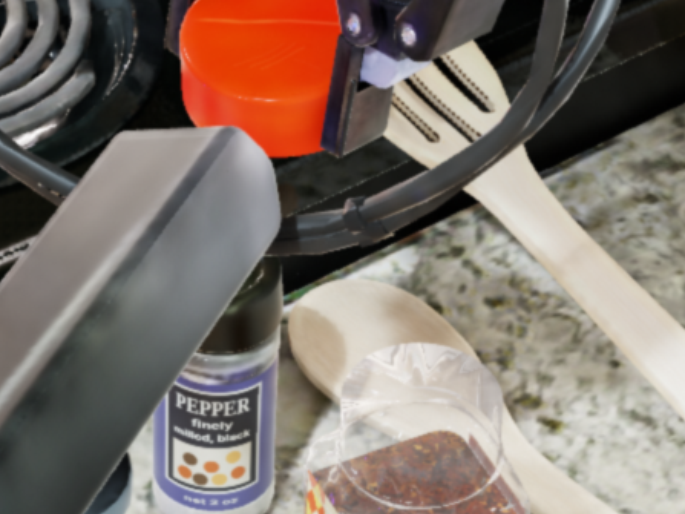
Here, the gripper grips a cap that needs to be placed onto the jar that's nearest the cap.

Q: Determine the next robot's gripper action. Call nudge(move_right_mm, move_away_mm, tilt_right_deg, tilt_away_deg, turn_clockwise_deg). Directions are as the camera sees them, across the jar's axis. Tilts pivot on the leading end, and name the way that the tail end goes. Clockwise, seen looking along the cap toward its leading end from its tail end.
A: nudge(45.8, 8.9, 4, 5, 0)
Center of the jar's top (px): [422, 399]
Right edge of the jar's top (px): [504, 403]
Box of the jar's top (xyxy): [341, 343, 503, 457]
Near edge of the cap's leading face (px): [278, 160]
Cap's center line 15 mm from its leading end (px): [280, 49]
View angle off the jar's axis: 45.6°
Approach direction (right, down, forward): [-0.07, 0.73, 0.68]
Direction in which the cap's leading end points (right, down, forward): [0.00, 0.67, 0.74]
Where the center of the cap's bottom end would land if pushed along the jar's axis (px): [271, 411]
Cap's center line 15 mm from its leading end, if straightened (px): [284, 46]
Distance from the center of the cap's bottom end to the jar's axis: 47 mm
